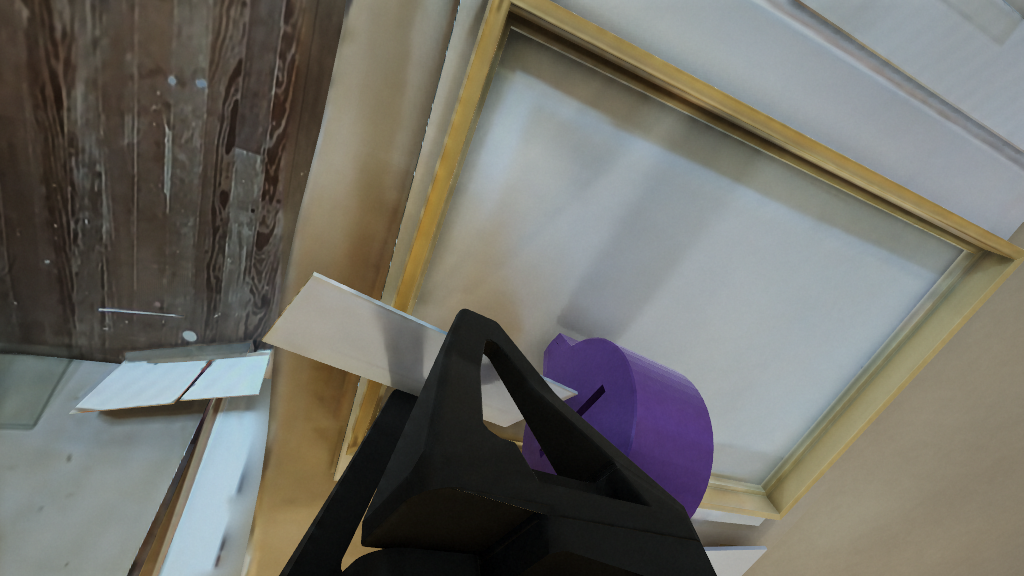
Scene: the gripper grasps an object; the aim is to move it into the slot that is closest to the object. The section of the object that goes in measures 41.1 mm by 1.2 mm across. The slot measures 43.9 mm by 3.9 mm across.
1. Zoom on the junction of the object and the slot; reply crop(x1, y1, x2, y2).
crop(130, 6, 700, 576)
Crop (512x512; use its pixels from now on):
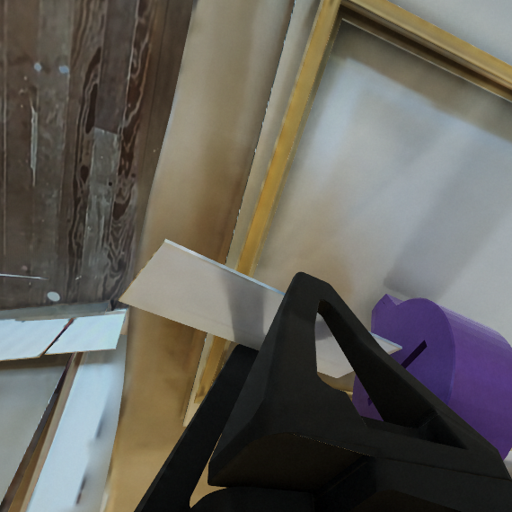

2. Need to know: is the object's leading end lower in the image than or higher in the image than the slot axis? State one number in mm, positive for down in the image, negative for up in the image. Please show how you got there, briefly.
Leading end at (367,363), slot at (395,374)
Gap along the axis ≈ 14.4 mm
Pushed straight in, it lands at (394,373)
Its miss has a component of 1.1 px up in the image
Scale that way ≈ 2.35 px/mm
Offset = 1.1 / 2.35 = 0.5 mm
=> -0.5

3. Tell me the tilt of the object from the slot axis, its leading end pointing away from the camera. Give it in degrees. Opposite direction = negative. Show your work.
If it were straight, the object would be seen about 60° from end-on
It's seen about 51° from end-on
Its tail end leans 60 - 51 = 9° toward the camera, so its leading end points away from the camera
=> 9

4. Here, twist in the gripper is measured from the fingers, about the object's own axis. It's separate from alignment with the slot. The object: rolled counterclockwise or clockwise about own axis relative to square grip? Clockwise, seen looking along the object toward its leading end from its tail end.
Clockwise

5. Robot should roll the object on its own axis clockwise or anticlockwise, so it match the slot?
anticlockwise

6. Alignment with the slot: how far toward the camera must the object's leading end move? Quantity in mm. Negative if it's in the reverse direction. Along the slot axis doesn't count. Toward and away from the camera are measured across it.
0.7

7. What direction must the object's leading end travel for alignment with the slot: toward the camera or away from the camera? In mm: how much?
Toward, 0.7 mm
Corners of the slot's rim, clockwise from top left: (424,339), (427,346), (368,406), (367,399)
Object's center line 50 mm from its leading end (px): (267,323)
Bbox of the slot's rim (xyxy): [367, 339, 427, 406]
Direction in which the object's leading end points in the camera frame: [0.76, 0.43, 0.49]
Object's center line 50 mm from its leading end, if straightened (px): (259,325)
